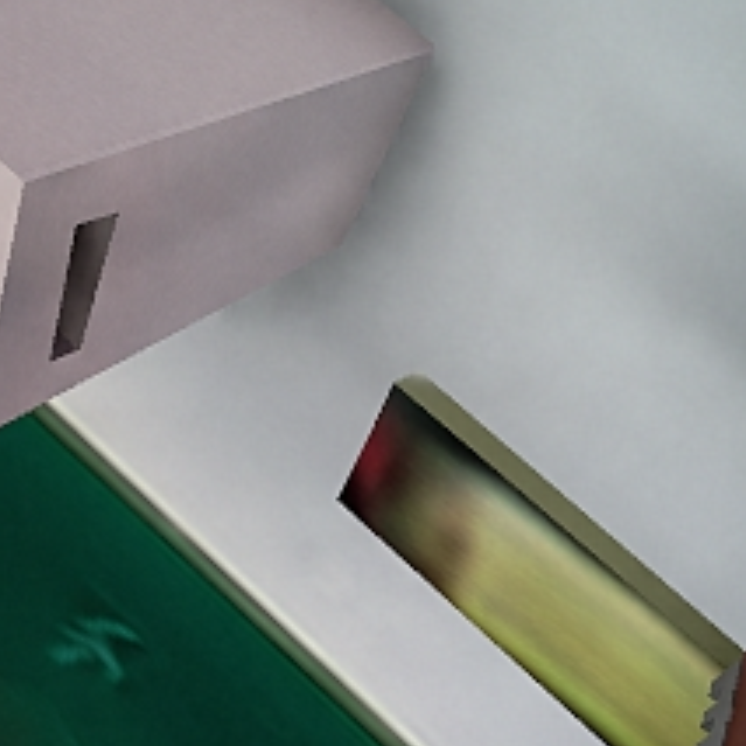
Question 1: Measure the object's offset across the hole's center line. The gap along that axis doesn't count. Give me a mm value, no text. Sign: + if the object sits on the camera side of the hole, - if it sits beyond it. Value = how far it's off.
2.9
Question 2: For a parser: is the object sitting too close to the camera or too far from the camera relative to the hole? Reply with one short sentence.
It is too close to the camera.
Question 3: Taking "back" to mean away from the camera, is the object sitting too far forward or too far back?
too far forward
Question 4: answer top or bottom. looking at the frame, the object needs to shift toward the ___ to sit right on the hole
bottom
